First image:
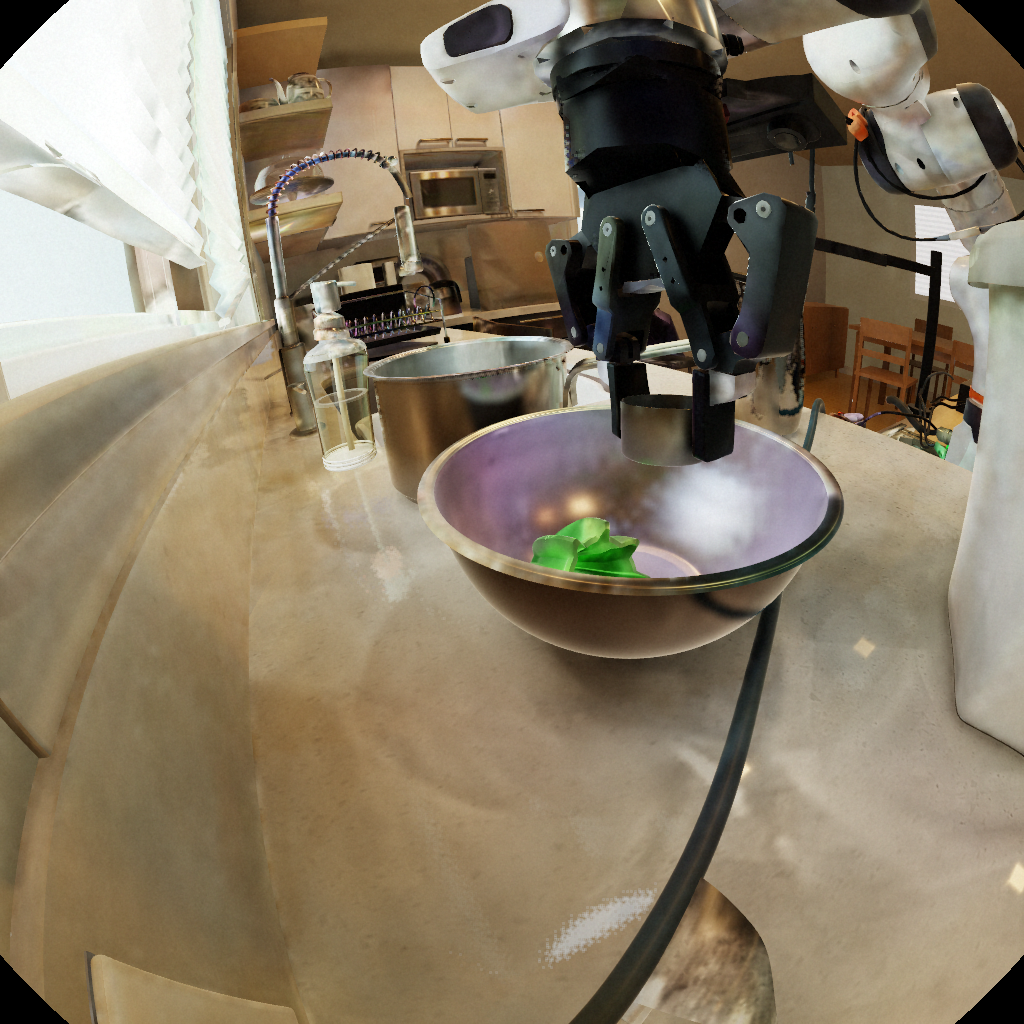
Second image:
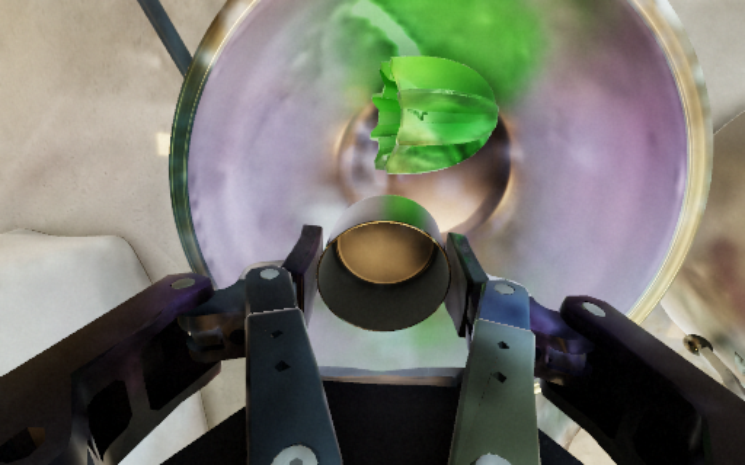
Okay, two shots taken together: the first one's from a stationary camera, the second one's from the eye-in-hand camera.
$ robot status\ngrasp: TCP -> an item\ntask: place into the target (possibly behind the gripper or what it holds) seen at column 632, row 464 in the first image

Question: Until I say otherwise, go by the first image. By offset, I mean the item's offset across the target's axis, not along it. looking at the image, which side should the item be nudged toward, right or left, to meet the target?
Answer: left

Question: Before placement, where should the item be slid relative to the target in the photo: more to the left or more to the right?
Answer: It should be slid more to the left.

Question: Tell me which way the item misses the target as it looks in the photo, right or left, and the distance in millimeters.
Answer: Right, 15 millimeters

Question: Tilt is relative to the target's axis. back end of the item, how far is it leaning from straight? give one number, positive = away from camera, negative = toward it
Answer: +7°

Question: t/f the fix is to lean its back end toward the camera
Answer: true
